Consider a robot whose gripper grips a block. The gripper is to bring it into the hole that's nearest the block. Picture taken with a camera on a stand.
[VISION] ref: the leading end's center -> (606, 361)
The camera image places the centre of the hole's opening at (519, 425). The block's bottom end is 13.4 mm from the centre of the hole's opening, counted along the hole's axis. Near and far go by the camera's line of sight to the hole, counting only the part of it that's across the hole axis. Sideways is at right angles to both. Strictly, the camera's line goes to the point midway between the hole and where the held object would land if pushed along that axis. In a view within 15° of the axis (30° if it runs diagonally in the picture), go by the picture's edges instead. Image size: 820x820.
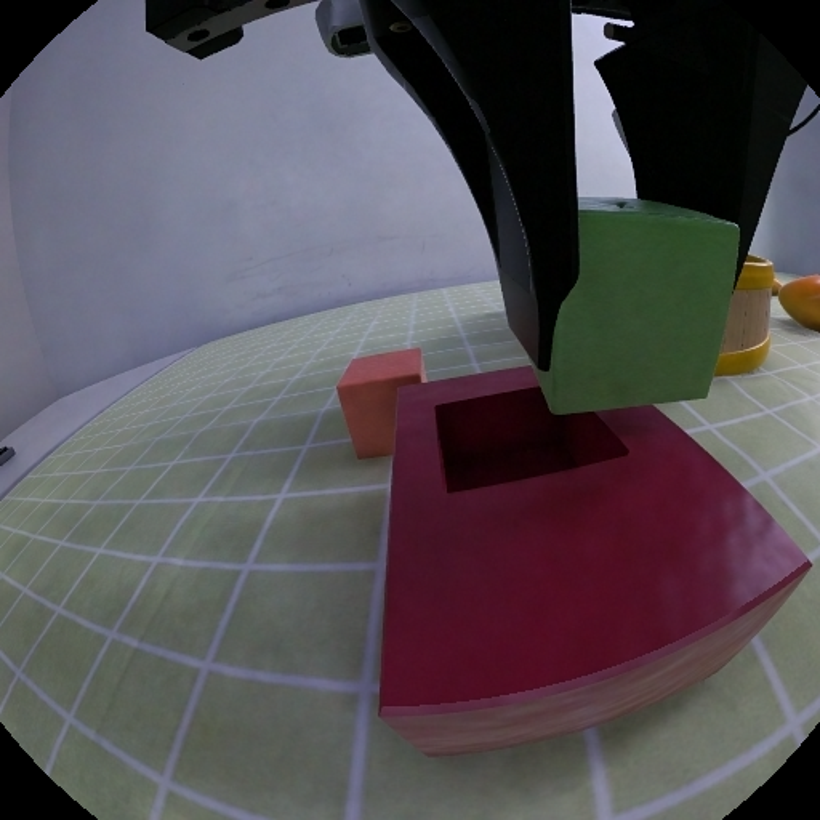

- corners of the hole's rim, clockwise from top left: (431, 404), (564, 381), (633, 454), (443, 493)
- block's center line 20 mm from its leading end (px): (614, 272)
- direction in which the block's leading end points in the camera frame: [0.16, 0.81, 0.56]
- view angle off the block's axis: 63°
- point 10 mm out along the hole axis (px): (517, 385)
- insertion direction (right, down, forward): [0.18, 0.88, 0.44]
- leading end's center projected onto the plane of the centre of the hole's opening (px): (603, 415)
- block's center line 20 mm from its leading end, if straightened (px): (605, 270)

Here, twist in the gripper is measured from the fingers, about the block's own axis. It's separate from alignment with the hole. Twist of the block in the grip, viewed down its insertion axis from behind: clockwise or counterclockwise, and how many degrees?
Clockwise 7°

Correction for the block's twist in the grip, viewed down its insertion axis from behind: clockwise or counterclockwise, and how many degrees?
Counterclockwise 7°

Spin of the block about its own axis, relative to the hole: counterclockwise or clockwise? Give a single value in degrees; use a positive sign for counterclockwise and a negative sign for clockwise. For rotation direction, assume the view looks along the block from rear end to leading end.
-6

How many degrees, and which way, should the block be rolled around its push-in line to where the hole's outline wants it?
6° counterclockwise.

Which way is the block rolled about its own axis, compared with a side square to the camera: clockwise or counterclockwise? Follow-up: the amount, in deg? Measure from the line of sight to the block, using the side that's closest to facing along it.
26° counterclockwise

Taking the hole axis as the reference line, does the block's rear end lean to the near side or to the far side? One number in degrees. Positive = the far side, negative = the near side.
-7

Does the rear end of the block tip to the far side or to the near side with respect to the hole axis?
near side
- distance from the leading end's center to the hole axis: 21.0 mm
